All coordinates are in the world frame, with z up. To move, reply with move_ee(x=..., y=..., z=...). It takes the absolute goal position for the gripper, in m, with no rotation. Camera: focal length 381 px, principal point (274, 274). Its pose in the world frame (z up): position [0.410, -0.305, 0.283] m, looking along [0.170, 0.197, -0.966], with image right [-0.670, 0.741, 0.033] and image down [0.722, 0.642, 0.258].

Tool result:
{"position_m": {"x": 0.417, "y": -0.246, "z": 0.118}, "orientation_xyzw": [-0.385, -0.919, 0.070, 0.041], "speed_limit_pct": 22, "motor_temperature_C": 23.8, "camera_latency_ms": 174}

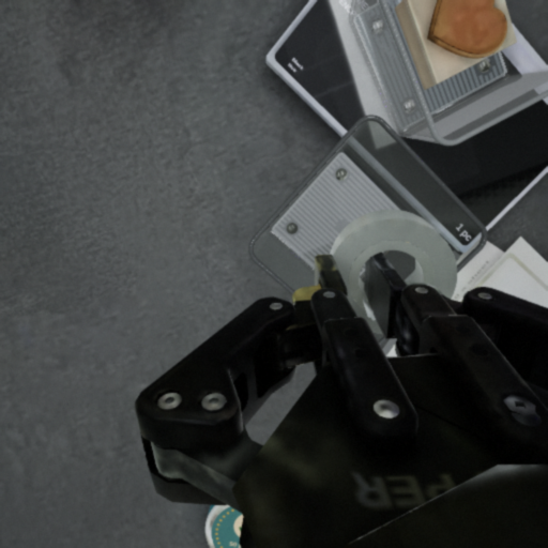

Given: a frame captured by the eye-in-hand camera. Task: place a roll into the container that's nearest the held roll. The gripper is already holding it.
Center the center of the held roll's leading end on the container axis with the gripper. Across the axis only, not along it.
move_ee(x=0.413, y=-0.249, z=0.118)

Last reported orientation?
[-0.385, -0.919, 0.070, 0.041]

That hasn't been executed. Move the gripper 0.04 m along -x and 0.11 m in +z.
move_ee(x=0.377, y=-0.246, z=0.228)
